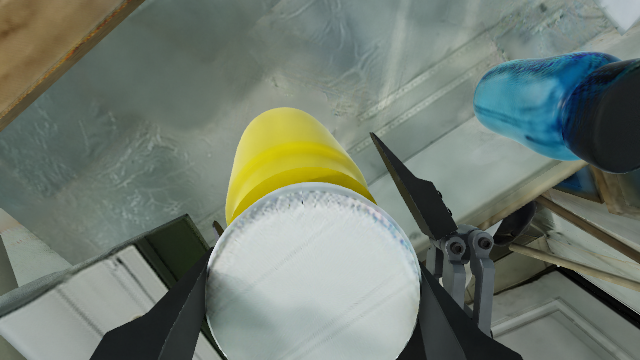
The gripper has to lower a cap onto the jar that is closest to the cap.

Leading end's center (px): (313, 272)
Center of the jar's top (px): (308, 241)
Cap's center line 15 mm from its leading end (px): (314, 293)
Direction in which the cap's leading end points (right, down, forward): [-0.04, -0.10, 0.99]
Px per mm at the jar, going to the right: 2.9
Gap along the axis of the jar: 11 mm
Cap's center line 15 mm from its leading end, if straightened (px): (321, 305)
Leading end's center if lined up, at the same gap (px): (313, 260)

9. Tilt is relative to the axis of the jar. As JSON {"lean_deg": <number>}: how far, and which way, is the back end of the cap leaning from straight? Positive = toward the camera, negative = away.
{"lean_deg": 16}

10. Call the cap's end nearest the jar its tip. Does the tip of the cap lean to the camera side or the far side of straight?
It leans to the far side, by 16°.

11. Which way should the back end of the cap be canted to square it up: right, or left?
It should be canted right.

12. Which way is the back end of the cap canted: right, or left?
It's canted left.

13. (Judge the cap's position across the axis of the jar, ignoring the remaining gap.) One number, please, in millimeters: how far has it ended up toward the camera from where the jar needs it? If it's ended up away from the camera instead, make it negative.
-4 mm

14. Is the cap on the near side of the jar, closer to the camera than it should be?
No
